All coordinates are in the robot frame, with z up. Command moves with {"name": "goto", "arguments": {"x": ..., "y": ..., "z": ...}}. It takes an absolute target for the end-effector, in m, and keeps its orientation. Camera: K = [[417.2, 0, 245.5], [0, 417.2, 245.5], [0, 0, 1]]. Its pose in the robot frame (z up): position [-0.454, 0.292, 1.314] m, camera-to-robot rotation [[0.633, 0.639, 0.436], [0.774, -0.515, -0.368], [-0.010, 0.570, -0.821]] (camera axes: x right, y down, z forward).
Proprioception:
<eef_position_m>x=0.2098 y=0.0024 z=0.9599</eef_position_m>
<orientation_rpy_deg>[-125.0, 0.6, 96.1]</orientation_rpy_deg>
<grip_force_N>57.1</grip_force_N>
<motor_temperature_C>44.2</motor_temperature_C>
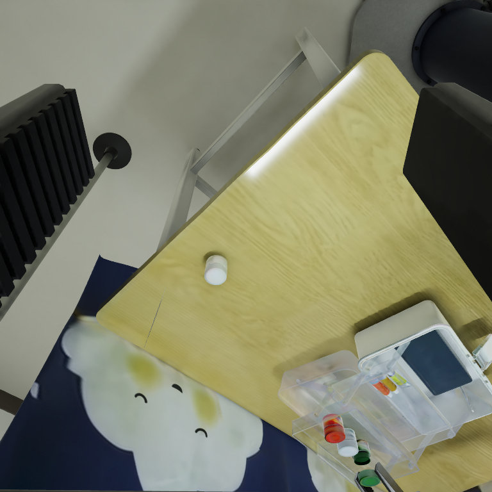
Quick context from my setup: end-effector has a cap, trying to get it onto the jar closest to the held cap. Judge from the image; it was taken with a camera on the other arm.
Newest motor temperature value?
44.2 C
